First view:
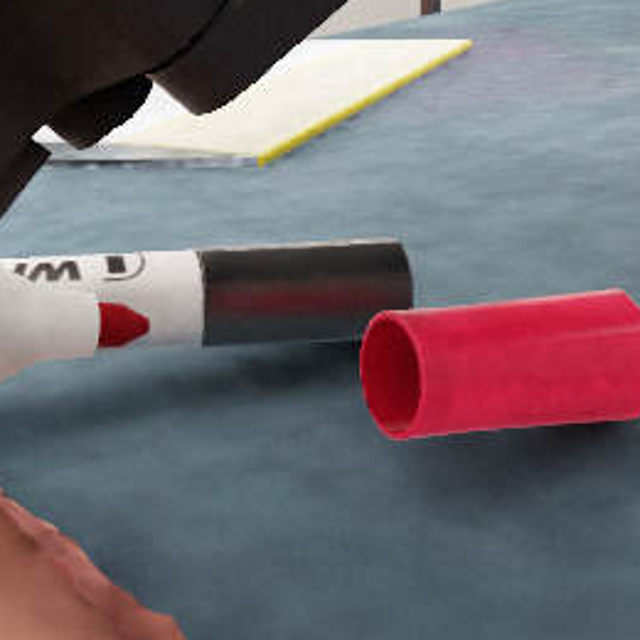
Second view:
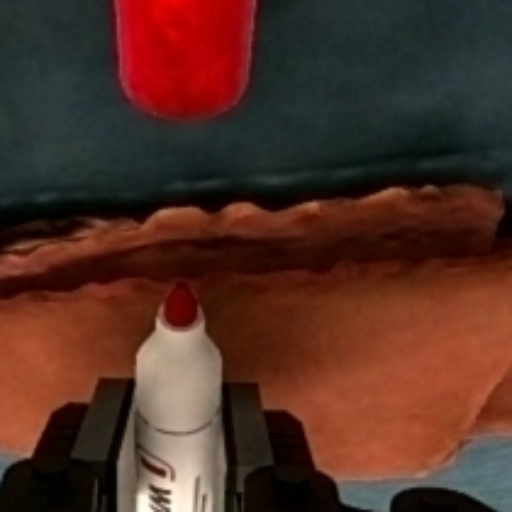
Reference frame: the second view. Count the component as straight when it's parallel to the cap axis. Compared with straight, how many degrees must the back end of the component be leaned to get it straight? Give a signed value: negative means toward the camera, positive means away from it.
+5°

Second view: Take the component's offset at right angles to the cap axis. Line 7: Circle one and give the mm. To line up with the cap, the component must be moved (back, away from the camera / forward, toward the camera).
Back, away from the camera, 8.1 mm

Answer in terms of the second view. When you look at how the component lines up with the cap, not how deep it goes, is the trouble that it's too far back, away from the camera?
No

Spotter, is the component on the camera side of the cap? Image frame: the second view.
Yes
